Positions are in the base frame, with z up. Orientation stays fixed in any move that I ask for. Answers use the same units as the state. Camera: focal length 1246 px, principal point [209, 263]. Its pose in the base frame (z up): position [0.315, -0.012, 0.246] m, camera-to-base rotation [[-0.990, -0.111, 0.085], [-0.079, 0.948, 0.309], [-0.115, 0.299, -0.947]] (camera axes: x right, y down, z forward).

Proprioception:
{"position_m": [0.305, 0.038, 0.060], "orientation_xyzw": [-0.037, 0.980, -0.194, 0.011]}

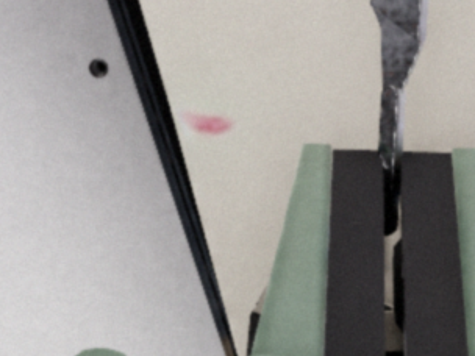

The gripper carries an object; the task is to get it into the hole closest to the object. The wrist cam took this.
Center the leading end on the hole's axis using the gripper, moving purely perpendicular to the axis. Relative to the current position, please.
[0.000, 0.000, 0.002]
